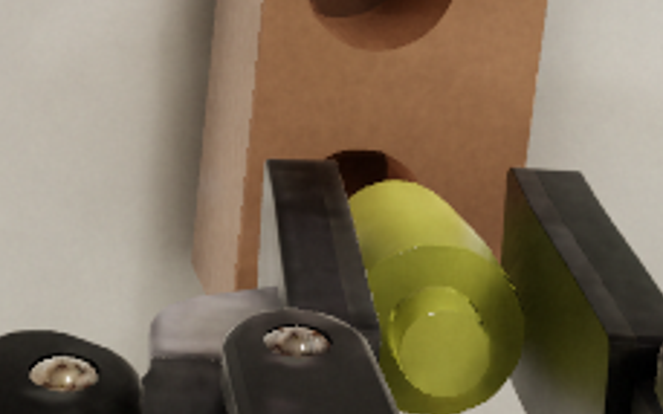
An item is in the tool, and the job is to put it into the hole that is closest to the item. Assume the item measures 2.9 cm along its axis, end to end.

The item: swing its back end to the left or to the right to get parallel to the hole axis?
right
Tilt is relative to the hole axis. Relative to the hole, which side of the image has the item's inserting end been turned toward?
Right
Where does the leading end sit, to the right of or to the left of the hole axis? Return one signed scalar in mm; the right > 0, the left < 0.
-2
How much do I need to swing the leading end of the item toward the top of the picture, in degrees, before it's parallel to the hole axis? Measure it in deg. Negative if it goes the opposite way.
3
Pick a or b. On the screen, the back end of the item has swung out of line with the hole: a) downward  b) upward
b
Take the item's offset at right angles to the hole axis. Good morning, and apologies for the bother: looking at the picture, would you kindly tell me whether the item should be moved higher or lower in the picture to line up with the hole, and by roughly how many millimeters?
Lower, by 7 mm
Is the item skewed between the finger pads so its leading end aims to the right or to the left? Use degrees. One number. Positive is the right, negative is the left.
0
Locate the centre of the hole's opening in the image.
(354, 223)
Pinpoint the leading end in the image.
(394, 244)
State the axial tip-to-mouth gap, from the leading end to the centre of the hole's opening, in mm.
22 mm
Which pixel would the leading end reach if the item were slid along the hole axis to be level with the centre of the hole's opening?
(338, 176)
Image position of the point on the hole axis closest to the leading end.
(411, 297)
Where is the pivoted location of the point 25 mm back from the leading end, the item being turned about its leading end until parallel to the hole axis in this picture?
(477, 346)
